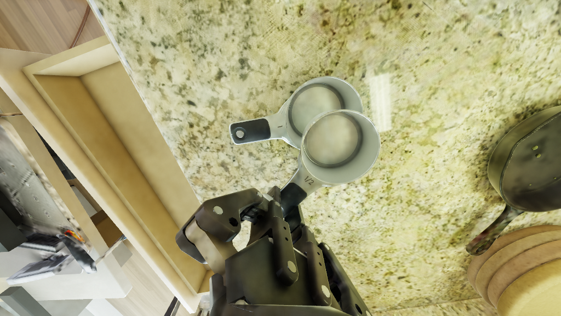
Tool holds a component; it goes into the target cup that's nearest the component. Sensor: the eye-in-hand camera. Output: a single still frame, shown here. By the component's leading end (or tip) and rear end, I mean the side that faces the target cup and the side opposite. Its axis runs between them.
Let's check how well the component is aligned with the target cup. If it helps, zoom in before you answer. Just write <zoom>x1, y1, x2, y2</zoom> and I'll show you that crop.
<zoom>230, 10, 400, 180</zoom>
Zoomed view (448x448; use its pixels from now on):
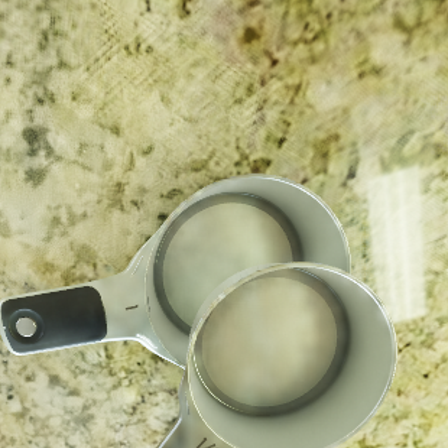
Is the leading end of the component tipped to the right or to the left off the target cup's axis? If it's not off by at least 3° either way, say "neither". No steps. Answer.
neither
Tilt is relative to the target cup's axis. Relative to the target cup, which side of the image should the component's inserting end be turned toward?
Left
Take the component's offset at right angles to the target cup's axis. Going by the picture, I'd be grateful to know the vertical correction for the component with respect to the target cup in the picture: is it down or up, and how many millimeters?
Up, 22.0 mm
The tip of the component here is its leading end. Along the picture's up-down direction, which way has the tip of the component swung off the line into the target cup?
Downward
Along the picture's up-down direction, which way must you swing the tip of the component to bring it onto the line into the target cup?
Upward
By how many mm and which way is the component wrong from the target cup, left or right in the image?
9.6 mm right
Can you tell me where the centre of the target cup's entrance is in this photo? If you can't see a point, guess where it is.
[246, 288]
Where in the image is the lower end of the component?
[268, 344]
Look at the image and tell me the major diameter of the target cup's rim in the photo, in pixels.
211 px
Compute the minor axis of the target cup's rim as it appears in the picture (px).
192 px
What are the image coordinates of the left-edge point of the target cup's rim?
[145, 288]
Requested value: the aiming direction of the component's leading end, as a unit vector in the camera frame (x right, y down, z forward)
[0.06, -0.34, 0.94]
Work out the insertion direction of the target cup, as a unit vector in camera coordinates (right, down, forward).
[0.02, -0.38, 0.92]
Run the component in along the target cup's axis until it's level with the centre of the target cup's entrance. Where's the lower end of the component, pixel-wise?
[263, 339]
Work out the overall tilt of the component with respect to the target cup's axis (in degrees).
3°
